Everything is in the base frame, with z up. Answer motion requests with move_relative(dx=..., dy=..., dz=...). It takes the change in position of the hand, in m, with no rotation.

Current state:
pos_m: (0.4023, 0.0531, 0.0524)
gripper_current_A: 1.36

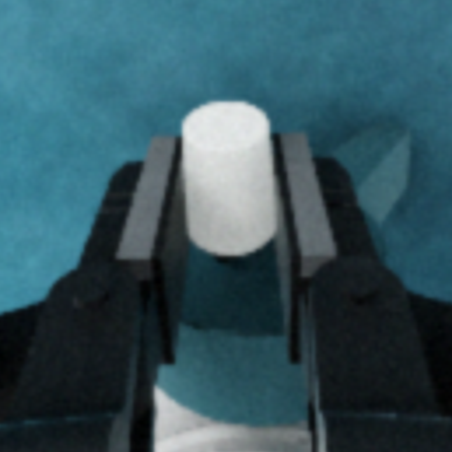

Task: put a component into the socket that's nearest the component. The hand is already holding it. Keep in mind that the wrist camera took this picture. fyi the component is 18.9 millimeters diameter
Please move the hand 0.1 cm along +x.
move_relative(dx=0.0010, dy=0.0000, dz=0.0000)

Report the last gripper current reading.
1.36 A
